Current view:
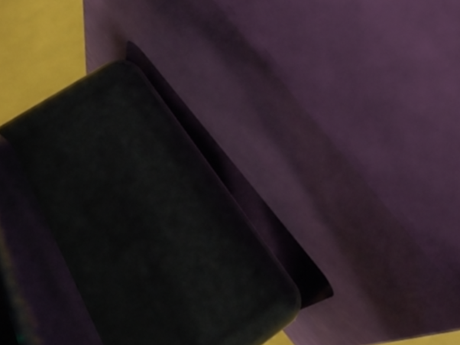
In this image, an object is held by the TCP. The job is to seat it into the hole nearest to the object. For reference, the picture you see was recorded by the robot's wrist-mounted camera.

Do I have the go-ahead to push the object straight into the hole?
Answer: Not yet. Swing the object's tail end 4° down in the image, pivoting on its leading end. Then slide it straight in.
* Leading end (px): [211, 191]
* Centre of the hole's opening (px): [217, 183]
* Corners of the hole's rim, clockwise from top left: [127, 32], [340, 293], [294, 312], [122, 98]
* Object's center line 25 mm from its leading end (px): [85, 277]
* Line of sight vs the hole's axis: 77°
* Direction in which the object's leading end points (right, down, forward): [0.80, -0.53, 0.29]
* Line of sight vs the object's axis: 79°
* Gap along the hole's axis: 0.0017 m
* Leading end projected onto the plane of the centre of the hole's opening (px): [219, 185]
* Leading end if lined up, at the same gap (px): [210, 189]
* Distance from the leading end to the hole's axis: 0.0005 m
